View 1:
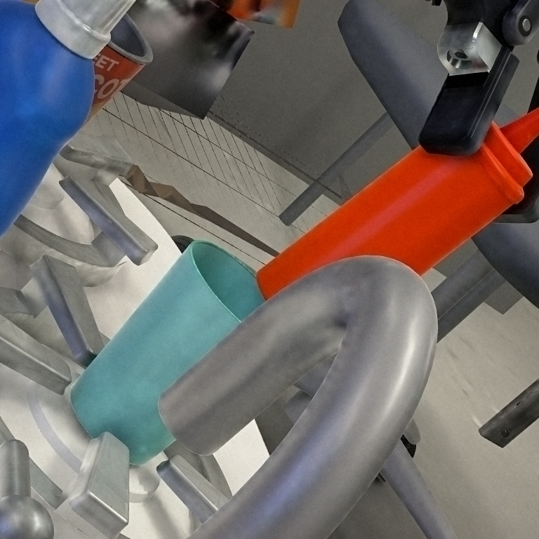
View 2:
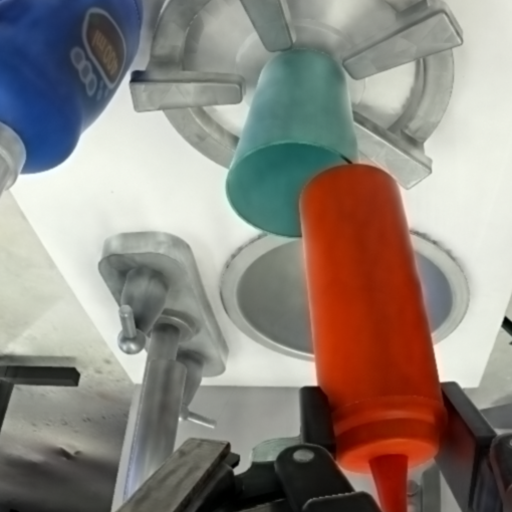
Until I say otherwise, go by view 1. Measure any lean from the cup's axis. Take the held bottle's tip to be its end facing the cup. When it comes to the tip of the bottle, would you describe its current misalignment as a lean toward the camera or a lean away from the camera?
Toward

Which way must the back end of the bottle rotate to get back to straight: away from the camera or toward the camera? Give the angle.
Toward the camera, 3.9°

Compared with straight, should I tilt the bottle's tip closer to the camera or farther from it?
Farther from the camera.

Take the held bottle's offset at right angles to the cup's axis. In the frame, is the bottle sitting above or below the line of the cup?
Below

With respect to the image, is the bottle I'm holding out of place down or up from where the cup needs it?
down

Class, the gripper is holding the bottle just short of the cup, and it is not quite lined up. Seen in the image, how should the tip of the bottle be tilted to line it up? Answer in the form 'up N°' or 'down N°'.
down 5.9°

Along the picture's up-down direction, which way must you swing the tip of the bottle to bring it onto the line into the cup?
Downward

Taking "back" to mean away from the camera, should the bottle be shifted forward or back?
forward

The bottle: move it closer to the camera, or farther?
Closer
